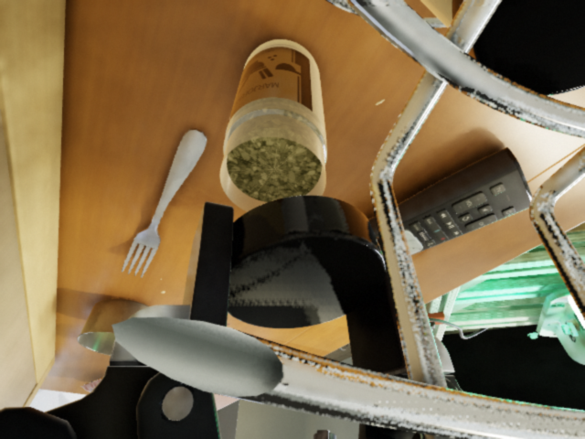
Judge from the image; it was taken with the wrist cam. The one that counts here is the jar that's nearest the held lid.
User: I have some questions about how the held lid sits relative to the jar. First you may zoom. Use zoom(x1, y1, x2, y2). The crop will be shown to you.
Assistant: zoom(120, 80, 400, 360)
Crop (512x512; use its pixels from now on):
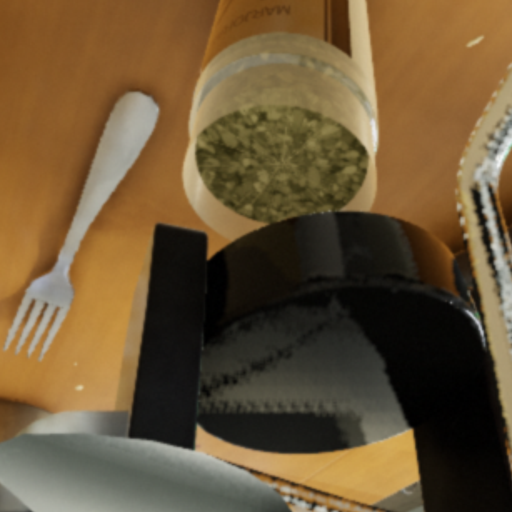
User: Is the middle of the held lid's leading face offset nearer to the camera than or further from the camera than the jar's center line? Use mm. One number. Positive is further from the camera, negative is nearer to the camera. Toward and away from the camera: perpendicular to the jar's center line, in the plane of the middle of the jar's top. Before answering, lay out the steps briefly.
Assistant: Leading end at [323, 316], jar at [282, 164]
Gap along the axis ≈ 41.8 mm
Pushed straight on, it lands at [323, 153]
Its miss has a component of 12.4 px nearer to the camera
Scale that way ≈ 3.75 px/mm
Offset = 12.4 / 3.75 = 3.3 mm
Final answer: -3.3
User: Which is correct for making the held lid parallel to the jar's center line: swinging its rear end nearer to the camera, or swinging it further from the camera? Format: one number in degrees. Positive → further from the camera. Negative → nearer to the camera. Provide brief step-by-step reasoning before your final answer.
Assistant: Leading end at [323, 316]
10 mm back along its center line: [332, 369]
If it were straight, that would be at [322, 371]
The difference has a component of 1.5 px nearer to the camera
At about 3.51 px/mm, that's 1.5 / 3.51 = 0.4 mm
Its rear end leans asin(0.4 / 10) = 2° that way, so its leading end points further from the camera
Final answer: 2
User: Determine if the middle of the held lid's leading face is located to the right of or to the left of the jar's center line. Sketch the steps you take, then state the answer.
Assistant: Leading end at [323, 316], jar at [282, 164]
Gap along the axis ≈ 41.8 mm
Pushed straight on, it lands at [323, 153]
Its miss has a component of 41.2 px to the right
Scale that way ≈ 4.72 px/mm
Offset = 41.2 / 4.72 = 8.7 mm
Final answer: Right
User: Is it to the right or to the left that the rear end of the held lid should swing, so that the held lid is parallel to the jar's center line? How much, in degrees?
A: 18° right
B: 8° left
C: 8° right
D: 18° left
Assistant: B
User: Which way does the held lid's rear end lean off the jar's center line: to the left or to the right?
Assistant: Right
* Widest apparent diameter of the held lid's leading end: 286 px
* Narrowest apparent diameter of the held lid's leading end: 177 px
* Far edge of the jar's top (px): [281, 225]
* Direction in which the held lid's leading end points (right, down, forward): [-0.14, -0.71, 0.69]
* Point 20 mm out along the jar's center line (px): [276, 231]
